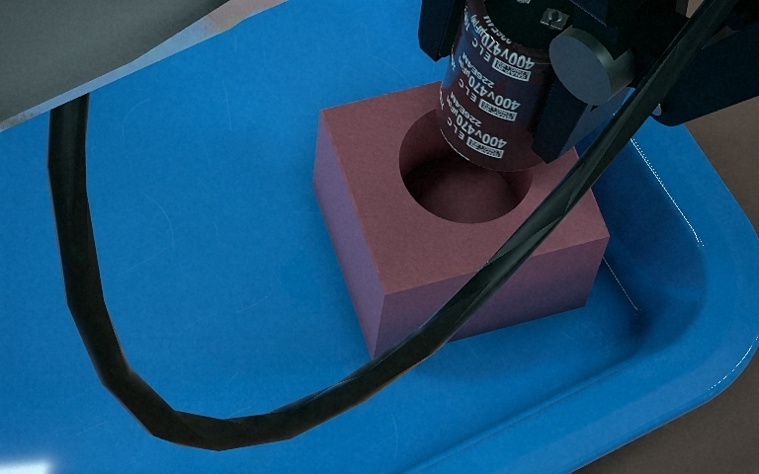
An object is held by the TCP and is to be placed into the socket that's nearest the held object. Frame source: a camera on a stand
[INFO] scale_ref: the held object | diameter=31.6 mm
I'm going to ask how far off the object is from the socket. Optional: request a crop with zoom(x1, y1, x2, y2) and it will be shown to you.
zoom(360, 0, 690, 330)
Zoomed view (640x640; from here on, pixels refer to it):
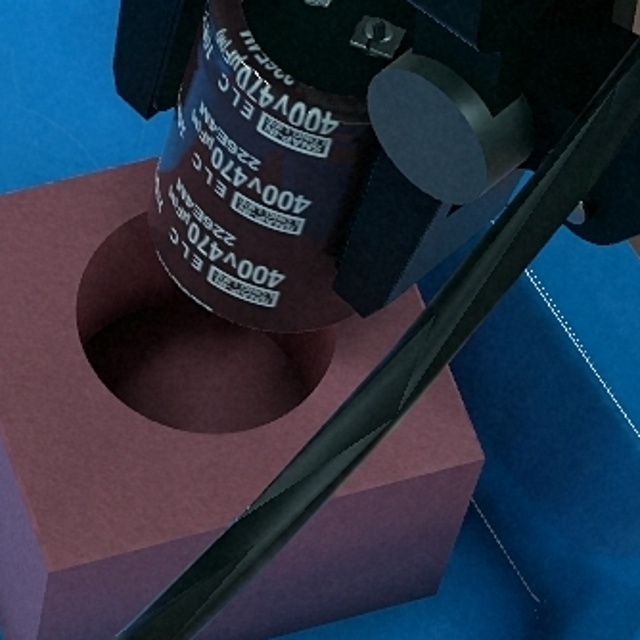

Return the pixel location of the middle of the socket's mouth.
(207, 316)

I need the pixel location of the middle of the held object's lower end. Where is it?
(272, 228)

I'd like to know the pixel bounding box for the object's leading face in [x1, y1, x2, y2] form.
[146, 122, 397, 336]

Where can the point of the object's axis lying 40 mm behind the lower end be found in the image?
(336, 40)

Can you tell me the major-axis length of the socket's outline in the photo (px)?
264 px

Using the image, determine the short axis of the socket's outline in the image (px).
230 px

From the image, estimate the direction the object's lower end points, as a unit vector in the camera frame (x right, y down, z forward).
[-0.14, 0.50, 0.85]

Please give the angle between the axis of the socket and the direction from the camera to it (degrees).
29 degrees

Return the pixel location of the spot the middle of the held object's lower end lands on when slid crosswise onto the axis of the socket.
(210, 302)

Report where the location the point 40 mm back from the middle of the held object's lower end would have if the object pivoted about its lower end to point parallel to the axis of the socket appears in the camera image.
(313, 60)

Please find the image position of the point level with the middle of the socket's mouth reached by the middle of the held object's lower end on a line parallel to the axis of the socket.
(268, 242)

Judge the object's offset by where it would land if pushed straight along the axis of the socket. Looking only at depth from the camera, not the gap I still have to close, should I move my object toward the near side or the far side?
Toward the near side.

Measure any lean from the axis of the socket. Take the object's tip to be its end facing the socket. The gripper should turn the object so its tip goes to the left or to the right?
So the tip goes to the right.

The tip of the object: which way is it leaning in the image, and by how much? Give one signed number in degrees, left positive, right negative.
3°

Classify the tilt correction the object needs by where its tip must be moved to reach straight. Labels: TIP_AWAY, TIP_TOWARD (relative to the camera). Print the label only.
TIP_AWAY

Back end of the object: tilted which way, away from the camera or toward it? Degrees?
Away from the camera, 5°

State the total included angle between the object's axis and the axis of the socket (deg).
6 degrees
